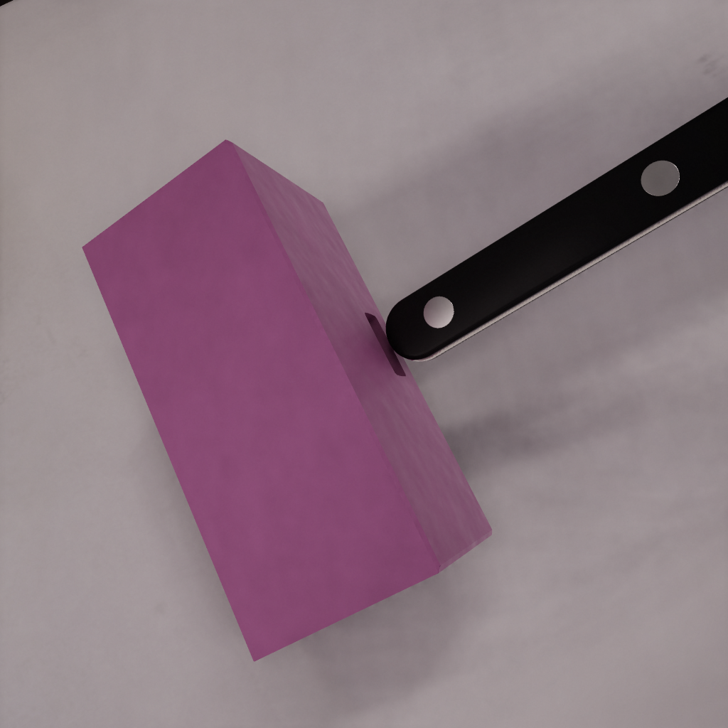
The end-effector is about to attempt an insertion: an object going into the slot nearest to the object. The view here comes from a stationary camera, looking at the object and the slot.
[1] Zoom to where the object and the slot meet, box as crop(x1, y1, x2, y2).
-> crop(360, 140, 650, 430)
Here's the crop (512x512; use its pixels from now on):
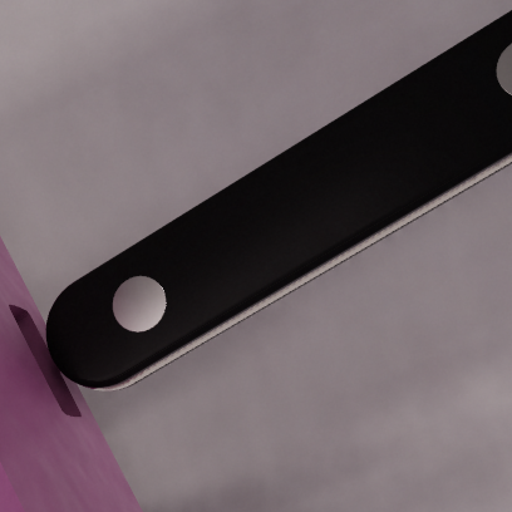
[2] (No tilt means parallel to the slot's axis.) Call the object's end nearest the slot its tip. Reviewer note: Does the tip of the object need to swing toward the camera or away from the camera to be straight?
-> The tip needs to swing 3.4° toward the camera.
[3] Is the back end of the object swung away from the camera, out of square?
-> No
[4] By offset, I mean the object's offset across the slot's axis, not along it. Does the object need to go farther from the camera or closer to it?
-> Closer to the camera, by 2 mm.
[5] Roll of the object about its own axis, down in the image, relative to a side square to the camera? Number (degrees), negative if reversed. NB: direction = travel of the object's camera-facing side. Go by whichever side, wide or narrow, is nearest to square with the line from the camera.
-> -16.4
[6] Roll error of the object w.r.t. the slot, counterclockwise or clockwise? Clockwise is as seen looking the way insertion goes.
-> clockwise
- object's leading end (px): (57, 361)
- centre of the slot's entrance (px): (45, 360)
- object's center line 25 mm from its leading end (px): (243, 249)
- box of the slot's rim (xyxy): [6, 302, 83, 418]
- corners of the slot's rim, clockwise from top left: (6, 302), (28, 310), (83, 418), (63, 414)
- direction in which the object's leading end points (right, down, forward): [-0.81, 0.48, 0.34]
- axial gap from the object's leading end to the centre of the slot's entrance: 1 mm
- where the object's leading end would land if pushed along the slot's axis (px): (51, 365)
